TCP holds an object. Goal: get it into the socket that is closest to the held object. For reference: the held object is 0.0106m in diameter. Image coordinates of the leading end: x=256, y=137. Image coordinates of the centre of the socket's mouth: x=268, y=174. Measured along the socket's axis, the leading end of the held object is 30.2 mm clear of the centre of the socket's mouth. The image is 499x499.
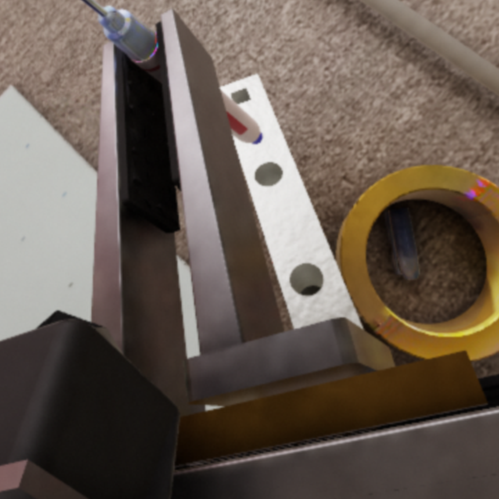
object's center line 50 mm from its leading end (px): x=206, y=97
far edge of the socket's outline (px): x=264, y=163
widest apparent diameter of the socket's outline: 29 px
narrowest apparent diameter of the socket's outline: 24 px
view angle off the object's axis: 26°
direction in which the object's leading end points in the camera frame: [0.41, 0.27, 0.87]
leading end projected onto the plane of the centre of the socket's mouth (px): x=268, y=174
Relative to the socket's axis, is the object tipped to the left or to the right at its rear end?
left
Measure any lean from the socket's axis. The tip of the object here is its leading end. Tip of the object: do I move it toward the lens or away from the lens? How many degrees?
Toward the lens, 16°
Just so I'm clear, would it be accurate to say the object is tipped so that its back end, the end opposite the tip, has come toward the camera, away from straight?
Yes
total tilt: 21°
